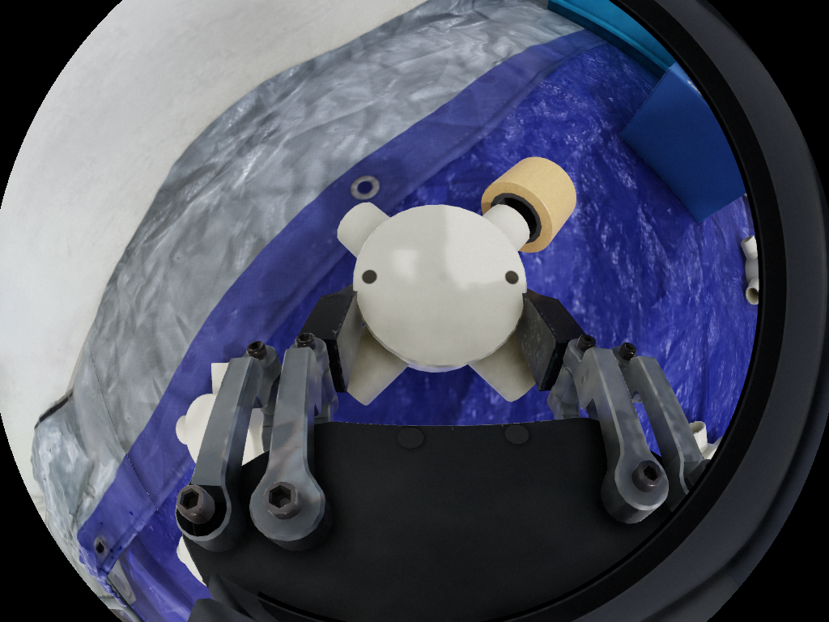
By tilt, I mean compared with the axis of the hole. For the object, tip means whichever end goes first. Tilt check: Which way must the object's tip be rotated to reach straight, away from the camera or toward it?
The tip must be rotated 7° away from the camera.

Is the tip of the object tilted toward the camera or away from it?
toward

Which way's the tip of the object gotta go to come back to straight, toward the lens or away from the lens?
Away

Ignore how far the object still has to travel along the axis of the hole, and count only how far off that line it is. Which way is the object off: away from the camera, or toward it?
toward

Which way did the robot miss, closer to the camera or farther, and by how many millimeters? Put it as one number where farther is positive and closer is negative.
-2 mm

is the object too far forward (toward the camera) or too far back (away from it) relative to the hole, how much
too far forward, 2 mm
